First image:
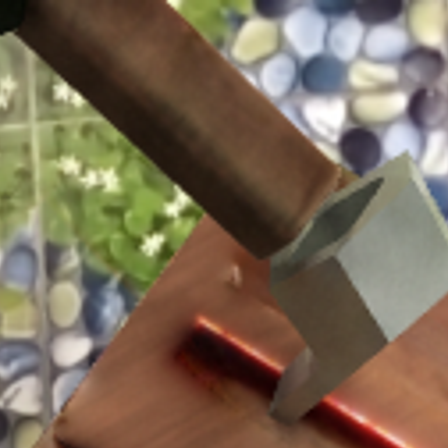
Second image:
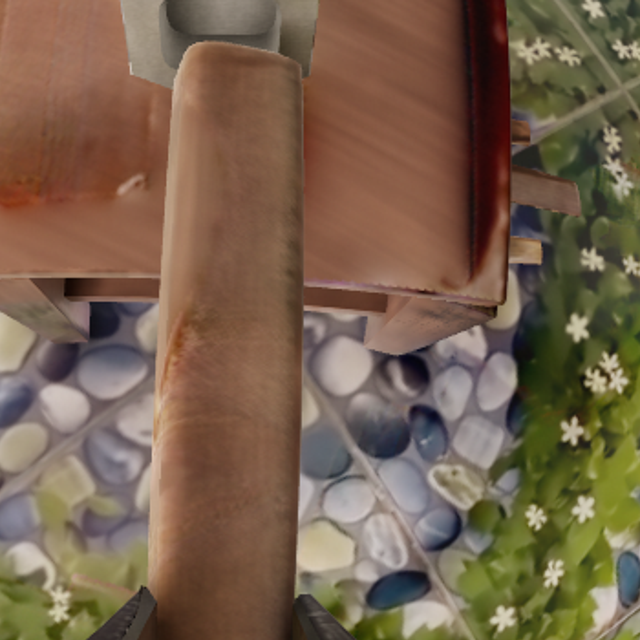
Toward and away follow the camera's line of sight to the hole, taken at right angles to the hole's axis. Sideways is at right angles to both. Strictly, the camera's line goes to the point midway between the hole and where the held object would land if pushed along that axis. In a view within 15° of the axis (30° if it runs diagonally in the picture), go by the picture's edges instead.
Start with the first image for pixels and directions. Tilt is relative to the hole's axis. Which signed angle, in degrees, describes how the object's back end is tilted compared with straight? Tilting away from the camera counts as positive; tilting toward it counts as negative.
+9°
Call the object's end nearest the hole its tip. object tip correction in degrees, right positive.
-10
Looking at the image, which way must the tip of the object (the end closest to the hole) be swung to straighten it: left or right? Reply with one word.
left
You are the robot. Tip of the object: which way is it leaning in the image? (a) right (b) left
a
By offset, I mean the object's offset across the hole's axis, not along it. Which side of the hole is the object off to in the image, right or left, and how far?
Left, 7 mm
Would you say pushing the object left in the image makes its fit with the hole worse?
Yes
